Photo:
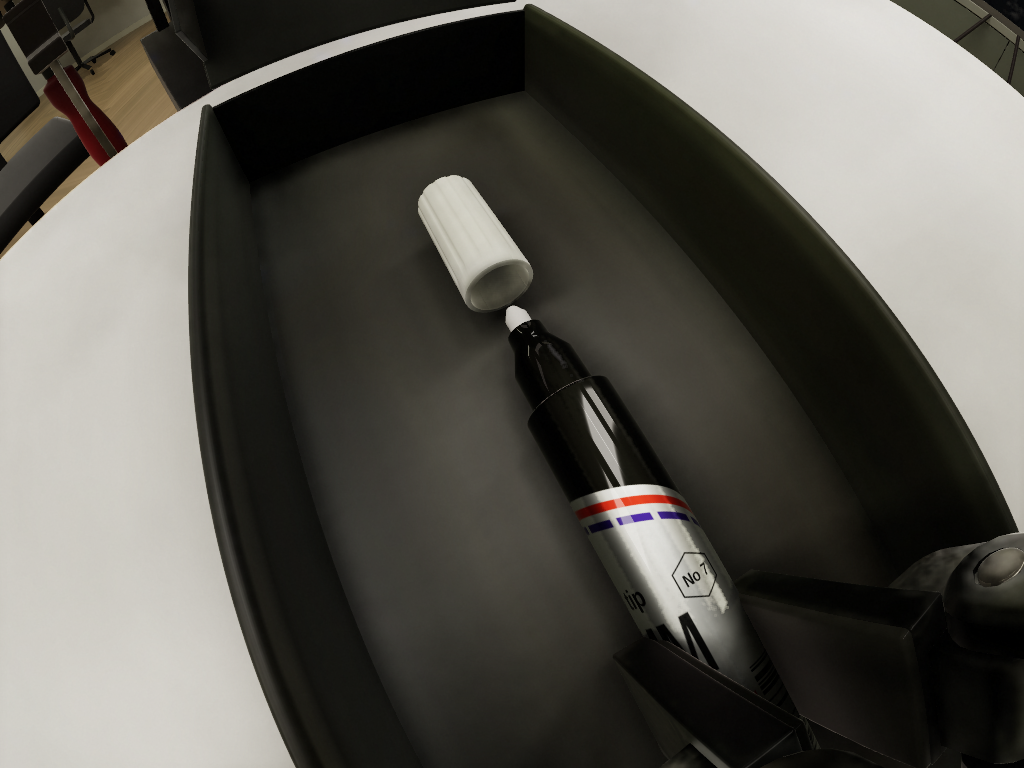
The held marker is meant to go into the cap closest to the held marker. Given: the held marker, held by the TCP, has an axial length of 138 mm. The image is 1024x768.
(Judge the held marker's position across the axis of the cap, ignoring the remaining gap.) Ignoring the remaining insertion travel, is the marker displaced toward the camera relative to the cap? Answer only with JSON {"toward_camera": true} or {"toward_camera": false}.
{"toward_camera": false}
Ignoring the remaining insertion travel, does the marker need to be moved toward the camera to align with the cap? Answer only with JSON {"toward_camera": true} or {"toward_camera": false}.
{"toward_camera": true}
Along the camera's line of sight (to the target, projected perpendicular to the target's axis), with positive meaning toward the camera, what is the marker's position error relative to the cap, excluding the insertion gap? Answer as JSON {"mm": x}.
{"mm": -1}
